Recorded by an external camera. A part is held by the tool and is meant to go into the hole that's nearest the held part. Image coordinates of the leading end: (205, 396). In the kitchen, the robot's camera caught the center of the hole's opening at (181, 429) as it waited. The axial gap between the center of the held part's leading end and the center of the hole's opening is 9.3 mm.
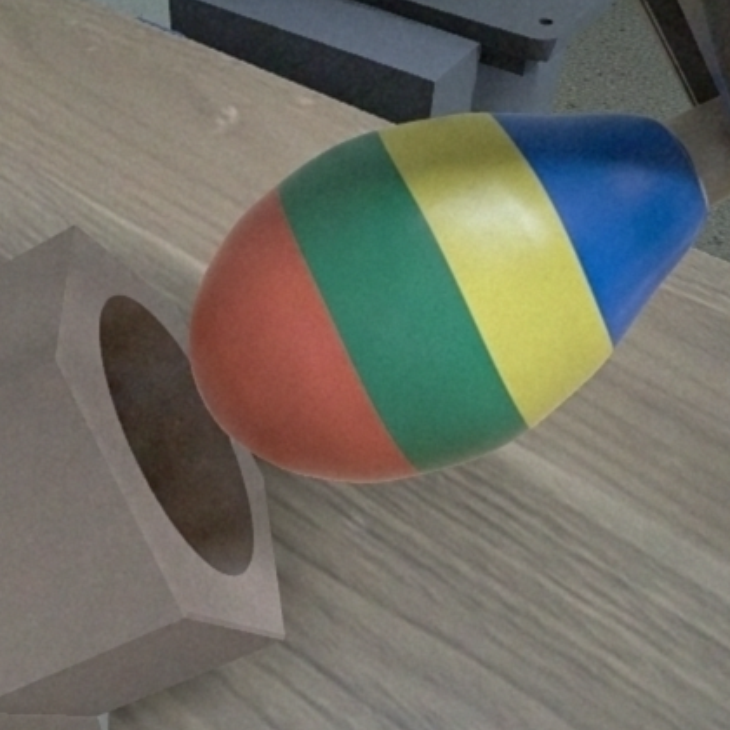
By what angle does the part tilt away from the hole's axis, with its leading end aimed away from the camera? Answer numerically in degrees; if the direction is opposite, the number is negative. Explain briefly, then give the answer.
If it were straight, the part would be seen about 74° from end-on
It's seen about 75° from end-on
Its rear end leans 75 - 74 = 1° away from the camera, so its leading end points toward the camera
Final answer: -1
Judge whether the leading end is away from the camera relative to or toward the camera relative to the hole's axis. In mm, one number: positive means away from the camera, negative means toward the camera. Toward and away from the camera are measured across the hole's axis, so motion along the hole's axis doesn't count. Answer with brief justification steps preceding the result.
Leading end at (205, 396), hole at (181, 429)
Gap along the axis ≈ 9.3 mm
Pushed straight in, it lands at (160, 417)
Its miss has a component of 14.0 px toward the camera
Scale that way ≈ 1.72 px/mm
Offset = 14.0 / 1.72 = 8.1 mm
Final answer: -8.1
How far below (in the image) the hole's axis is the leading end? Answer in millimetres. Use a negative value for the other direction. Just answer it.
-3.6
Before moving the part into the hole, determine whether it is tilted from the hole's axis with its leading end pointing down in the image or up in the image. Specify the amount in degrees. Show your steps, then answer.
Leading end at (205, 396)
50 mm back along its center line: (465, 269)
If it were straight, that would be at (465, 270)
The difference has a component of 1.5 px up in the image
At about 6.03 px/mm, that's 1.5 / 6.03 = 0.2 mm
Its rear end leans asin(0.2 / 50) = 0° that way
Final answer: 0°
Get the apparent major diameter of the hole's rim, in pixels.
307 px
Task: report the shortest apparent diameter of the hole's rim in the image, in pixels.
95 px
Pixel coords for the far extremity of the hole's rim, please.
(217, 411)
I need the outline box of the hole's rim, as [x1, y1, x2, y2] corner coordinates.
[98, 295, 253, 575]
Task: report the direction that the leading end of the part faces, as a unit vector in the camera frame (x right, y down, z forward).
[-0.87, 0.45, 0.22]
